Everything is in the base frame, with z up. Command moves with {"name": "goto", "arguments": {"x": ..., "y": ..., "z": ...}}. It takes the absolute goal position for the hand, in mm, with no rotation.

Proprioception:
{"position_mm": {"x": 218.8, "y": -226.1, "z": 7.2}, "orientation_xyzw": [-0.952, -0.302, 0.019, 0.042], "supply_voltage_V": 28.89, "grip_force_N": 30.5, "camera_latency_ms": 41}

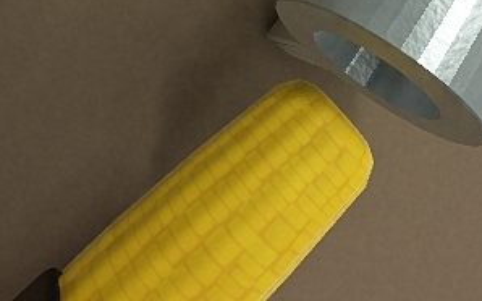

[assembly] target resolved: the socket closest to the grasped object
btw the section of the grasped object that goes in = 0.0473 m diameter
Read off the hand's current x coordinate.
218.8 mm
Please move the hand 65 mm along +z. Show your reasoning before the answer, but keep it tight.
Now at {"x": 218.8, "y": -226.1, "z": 7.2}
Move by {"x": 0.0, "y": 0.0, "z": 65.0}
x: 218.8 + 0.0 = 218.8
y: -226.1 + 0.0 = -226.1
z: 7.2 + 65.0 = 72.2
So: {"name": "goto", "arguments": {"x": 218.8, "y": -226.1, "z": 72.2}}
